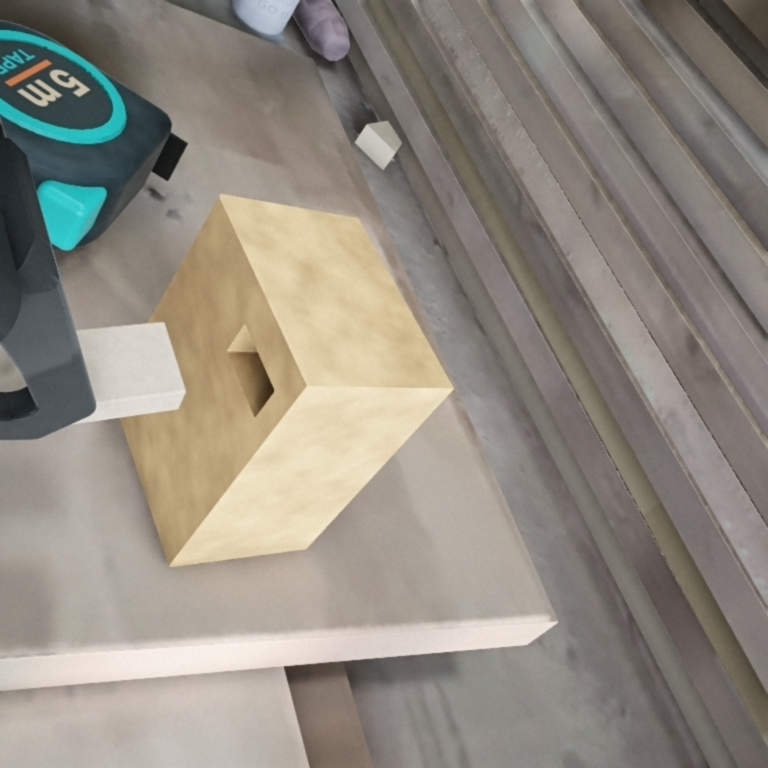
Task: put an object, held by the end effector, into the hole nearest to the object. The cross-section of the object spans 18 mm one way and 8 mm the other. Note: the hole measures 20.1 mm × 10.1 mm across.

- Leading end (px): (171, 365)
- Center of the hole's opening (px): (249, 370)
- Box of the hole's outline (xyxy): [226, 323, 274, 418]
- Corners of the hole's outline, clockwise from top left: (245, 323), (274, 390), (254, 418), (226, 351)
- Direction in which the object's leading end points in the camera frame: [0.85, -0.12, 0.51]
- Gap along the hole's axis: 19.7 mm
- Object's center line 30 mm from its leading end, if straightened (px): (32, 360)
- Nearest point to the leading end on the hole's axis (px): (173, 368)
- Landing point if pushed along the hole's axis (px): (248, 367)
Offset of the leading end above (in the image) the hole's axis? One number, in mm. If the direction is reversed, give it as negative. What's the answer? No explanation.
+0.6
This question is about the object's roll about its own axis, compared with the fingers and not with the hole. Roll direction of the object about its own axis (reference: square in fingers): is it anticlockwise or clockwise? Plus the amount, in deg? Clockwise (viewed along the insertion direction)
Clockwise, 1 degree
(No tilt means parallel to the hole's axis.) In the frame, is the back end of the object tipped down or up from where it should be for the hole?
down
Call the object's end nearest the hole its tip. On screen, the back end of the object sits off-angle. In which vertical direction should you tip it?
Up
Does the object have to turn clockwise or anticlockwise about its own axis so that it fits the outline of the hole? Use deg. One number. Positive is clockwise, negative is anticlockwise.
-7
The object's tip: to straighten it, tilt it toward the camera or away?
Away, by 11°.
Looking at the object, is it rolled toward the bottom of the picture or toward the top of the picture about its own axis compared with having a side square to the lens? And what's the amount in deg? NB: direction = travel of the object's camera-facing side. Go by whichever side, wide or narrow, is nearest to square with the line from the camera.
Up, 30 degrees
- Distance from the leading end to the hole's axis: 0.8 mm
